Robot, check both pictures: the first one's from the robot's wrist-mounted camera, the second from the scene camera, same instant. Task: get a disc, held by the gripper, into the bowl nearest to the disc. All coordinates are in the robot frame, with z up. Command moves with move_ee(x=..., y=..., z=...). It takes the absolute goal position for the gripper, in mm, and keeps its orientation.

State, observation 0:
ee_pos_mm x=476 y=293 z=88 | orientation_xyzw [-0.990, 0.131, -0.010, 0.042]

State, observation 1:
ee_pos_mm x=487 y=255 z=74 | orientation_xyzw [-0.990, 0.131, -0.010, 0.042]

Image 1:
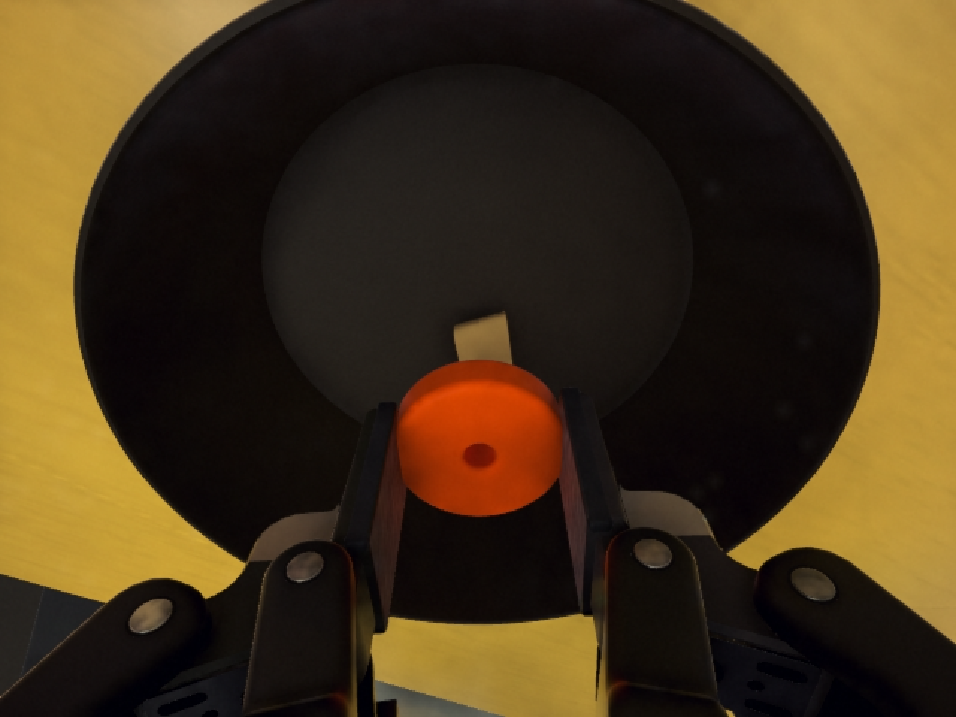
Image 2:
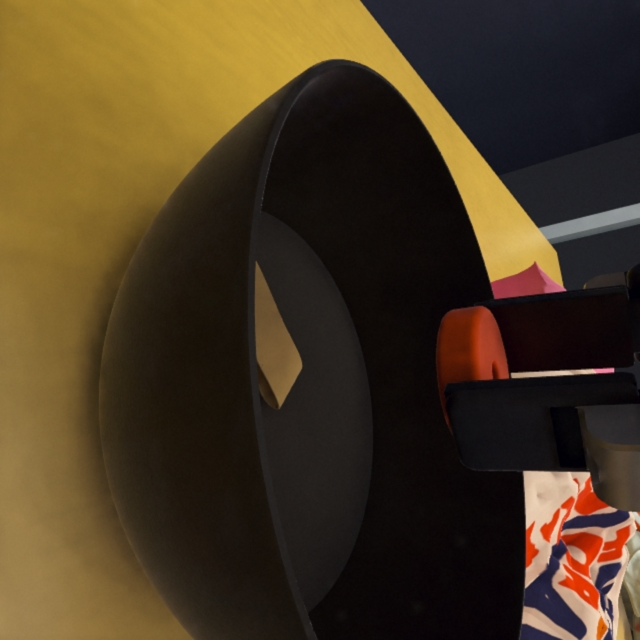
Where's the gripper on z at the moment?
74
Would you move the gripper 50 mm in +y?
move_ee(x=487, y=305, z=74)
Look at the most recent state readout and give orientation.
[-0.990, 0.131, -0.010, 0.042]
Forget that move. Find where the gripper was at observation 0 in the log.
x=476 y=293 z=88
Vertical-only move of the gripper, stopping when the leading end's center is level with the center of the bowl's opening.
move_ee(x=487, y=255, z=71)
